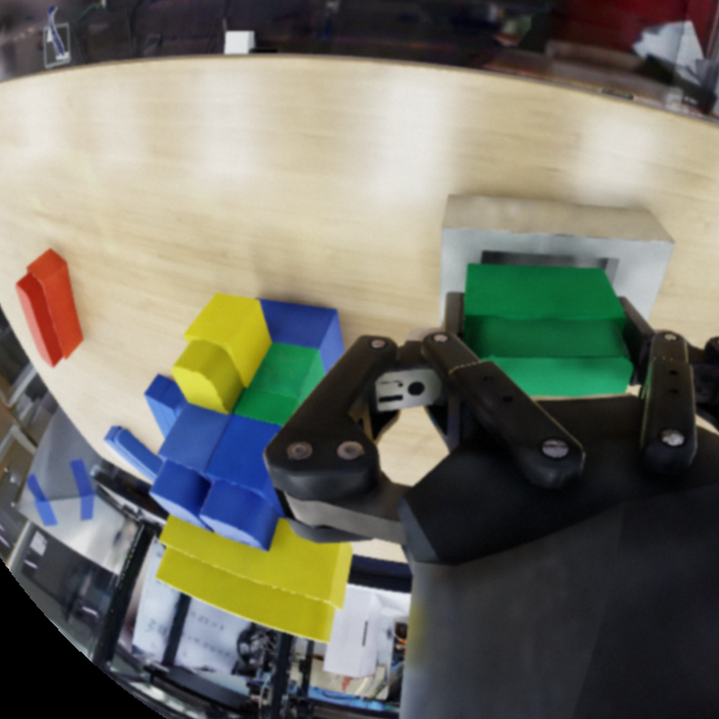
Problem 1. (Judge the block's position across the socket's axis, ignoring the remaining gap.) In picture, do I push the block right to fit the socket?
Yes

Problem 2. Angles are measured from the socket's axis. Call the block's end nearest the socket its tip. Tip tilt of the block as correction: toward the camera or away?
As correction, the tip should be tilted 3° toward the camera.

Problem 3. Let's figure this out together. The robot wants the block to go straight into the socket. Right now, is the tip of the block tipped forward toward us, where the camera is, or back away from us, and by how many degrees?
Back away from us, 3 degrees.

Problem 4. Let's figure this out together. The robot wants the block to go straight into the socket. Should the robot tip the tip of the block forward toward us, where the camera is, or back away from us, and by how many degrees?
Forward toward us, 3 degrees.
